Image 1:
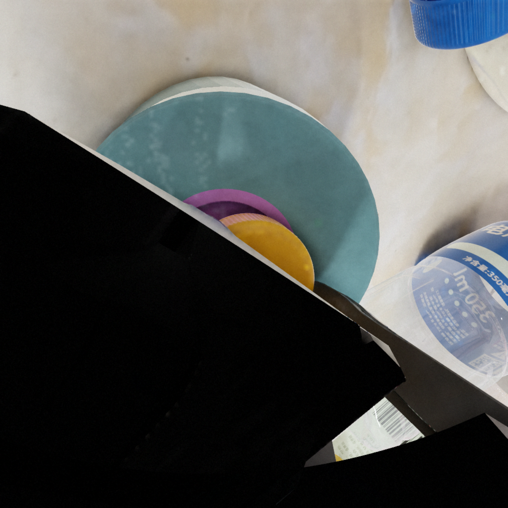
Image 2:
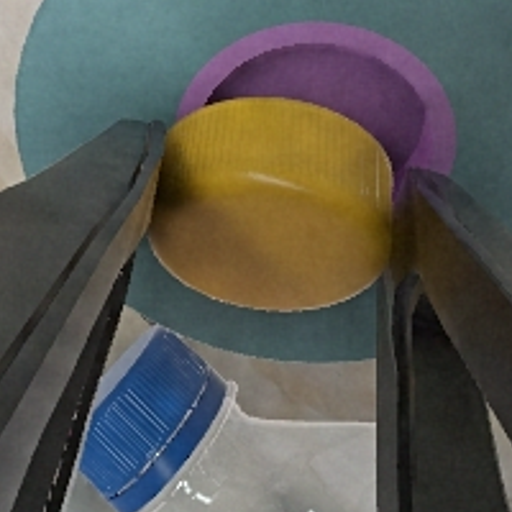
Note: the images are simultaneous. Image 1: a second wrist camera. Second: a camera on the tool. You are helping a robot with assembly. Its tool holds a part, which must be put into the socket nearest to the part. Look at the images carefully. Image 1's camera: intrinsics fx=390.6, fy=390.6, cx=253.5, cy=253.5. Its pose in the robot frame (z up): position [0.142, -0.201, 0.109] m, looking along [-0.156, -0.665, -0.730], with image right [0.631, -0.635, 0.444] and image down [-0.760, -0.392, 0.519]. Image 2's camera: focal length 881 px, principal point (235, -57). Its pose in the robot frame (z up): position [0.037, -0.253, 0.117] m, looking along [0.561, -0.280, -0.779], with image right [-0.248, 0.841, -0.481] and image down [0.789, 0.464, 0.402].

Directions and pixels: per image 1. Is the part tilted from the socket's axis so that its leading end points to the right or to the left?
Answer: left
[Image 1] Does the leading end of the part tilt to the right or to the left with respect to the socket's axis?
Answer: left
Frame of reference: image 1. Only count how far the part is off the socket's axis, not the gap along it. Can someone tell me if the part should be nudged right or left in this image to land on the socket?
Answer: It should be nudged left.
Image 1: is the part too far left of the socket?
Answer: no
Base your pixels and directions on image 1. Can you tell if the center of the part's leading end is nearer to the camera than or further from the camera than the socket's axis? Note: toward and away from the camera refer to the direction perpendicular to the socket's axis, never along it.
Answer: further
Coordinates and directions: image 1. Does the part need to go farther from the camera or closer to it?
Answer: Closer to the camera, by 1.4 mm.
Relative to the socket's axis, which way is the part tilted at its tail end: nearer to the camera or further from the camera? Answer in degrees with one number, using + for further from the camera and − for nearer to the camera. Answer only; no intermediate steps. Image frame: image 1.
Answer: -14
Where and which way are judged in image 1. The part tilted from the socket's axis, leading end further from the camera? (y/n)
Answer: yes
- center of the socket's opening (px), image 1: (226, 257)
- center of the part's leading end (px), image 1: (246, 272)
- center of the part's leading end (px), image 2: (273, 173)
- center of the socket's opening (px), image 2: (313, 145)
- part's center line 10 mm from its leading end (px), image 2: (267, 244)
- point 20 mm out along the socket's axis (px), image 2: (319, 255)
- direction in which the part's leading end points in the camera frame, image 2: [0.10, -0.64, 0.76]
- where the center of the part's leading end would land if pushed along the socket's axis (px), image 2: (273, 148)
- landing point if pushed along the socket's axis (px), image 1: (246, 262)
